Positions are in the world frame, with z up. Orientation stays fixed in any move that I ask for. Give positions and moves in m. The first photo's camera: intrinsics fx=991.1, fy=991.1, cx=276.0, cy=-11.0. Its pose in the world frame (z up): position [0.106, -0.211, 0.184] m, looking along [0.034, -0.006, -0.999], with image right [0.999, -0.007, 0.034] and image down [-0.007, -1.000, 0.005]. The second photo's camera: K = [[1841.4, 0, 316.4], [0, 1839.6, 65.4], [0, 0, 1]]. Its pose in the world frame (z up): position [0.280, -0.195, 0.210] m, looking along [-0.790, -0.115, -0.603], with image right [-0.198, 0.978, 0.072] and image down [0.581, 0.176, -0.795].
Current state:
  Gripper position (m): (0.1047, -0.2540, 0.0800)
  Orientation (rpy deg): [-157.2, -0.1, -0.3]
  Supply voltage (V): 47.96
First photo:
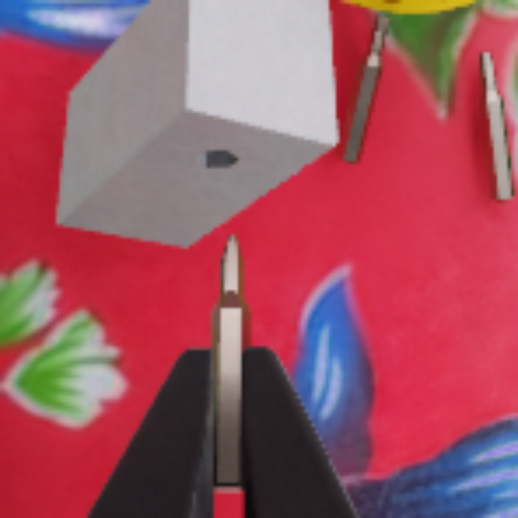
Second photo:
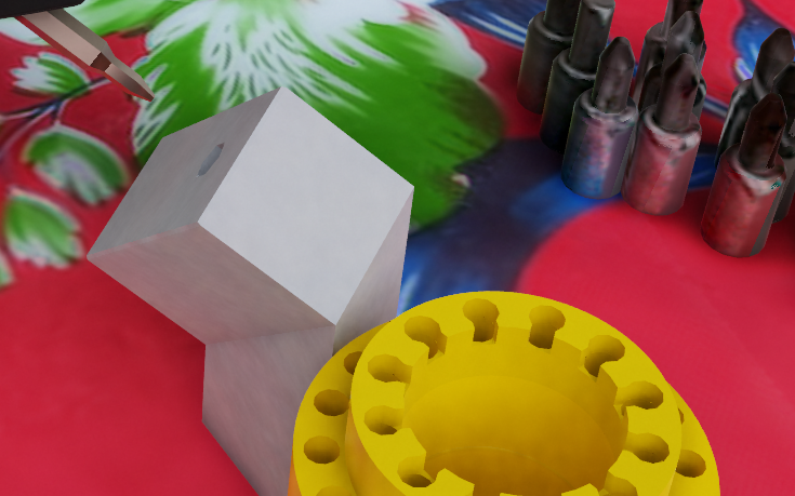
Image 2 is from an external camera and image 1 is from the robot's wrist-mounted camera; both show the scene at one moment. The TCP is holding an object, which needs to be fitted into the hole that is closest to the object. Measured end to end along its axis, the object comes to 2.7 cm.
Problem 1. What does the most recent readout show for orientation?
[-157.2, -0.1, -0.3]
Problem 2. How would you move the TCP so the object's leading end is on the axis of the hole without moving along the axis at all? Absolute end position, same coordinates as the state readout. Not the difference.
(0.1026, -0.2562, 0.0768)
